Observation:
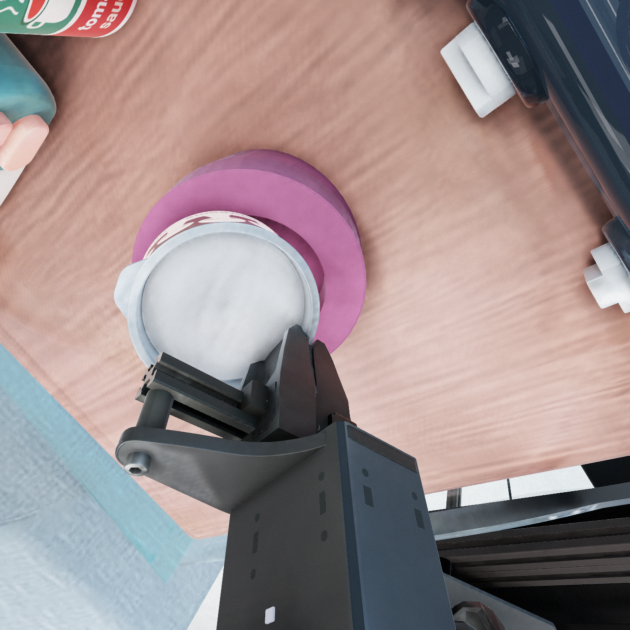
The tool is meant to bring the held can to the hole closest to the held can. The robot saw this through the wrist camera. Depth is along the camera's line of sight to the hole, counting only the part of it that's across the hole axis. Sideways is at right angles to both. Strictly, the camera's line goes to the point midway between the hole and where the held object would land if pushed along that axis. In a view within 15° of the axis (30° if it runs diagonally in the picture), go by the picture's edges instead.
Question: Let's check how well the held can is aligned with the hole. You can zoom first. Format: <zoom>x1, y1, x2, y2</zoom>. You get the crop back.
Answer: <zoom>90, 110, 460, 480</zoom>
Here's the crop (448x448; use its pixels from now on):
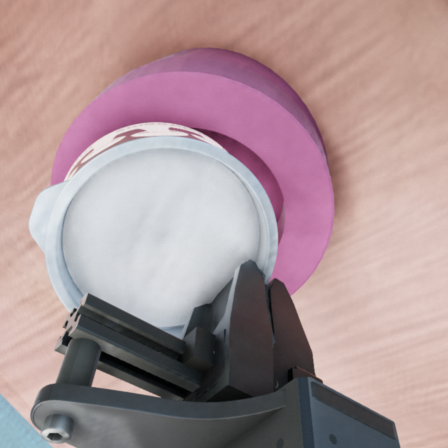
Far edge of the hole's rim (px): (170, 286)

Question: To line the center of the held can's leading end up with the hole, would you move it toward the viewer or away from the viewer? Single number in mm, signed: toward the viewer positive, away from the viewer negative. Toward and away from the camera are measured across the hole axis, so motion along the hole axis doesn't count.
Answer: -2

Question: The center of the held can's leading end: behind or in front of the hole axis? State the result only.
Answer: In front
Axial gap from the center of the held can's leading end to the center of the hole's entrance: 12 mm
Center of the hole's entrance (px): (193, 216)

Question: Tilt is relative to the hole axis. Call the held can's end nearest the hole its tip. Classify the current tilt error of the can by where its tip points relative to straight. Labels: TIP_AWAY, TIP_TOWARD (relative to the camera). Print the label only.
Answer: TIP_AWAY

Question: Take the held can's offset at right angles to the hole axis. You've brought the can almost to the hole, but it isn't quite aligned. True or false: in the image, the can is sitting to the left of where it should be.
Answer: True

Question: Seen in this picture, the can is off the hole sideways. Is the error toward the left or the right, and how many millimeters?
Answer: Toward the left, 11 mm

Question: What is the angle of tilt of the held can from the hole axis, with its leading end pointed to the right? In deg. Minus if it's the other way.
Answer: -11

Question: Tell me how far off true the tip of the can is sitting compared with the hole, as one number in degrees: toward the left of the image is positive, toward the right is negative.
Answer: 11°
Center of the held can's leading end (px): (159, 218)
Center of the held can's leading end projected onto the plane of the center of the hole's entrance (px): (165, 203)
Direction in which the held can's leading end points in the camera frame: [-0.26, -0.35, 0.90]
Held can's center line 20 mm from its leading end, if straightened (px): (147, 248)
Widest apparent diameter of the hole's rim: 186 px
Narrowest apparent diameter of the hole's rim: 160 px
